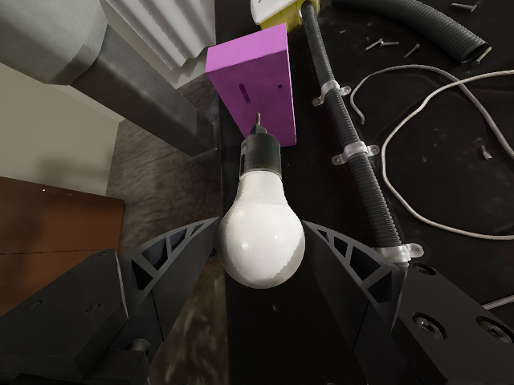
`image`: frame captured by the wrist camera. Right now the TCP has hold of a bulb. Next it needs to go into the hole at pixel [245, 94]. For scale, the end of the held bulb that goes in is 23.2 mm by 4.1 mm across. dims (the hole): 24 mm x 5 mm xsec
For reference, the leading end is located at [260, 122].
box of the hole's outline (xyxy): [239, 83, 250, 104]
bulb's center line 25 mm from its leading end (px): [260, 142]
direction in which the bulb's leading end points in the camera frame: [0.01, -0.91, 0.41]
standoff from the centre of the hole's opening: 26.6 mm
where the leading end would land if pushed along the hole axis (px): [260, 99]
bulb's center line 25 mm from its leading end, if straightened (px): [260, 145]

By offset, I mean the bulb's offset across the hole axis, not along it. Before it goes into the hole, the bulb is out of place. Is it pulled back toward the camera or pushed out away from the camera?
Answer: Pushed out

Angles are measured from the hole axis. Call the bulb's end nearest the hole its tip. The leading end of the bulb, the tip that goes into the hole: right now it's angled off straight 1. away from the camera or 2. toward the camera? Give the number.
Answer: 1
